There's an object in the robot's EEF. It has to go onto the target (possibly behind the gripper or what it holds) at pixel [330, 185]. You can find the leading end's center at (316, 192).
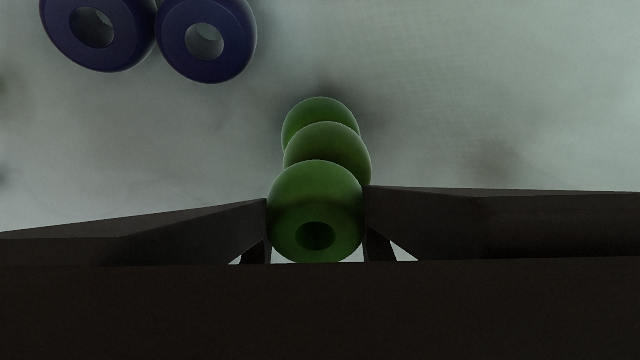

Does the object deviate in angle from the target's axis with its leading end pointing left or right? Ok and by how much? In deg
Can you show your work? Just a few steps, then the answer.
Leading end at (316, 192)
10 mm back along its center line: (315, 215)
If it were straight, that would be at (319, 215)
The difference has a component of 3.8 px left
At about 3.57 px/mm, that's 3.8 / 3.57 = 1.1 mm
Its rear end leans asin(1.1 / 10) = 6° that way, so its leading end points right
=> Right, 6°
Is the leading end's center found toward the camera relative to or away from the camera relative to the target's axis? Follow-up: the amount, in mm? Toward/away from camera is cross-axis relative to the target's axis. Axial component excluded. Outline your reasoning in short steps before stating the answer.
Leading end at (316, 192), target at (330, 185)
Gap along the axis ≈ 3.5 mm
Pushed straight on, it lands at (315, 185)
Its miss has a component of 2.4 px toward the camera
Scale that way ≈ 2.52 px/mm
Offset = 2.4 / 2.52 = 1.0 mm
=> Toward, 1.0 mm
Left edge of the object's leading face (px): (274, 197)
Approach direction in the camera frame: [-0.11, -0.61, 0.79]
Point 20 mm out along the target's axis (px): (339, 231)
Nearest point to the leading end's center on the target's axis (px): (331, 192)
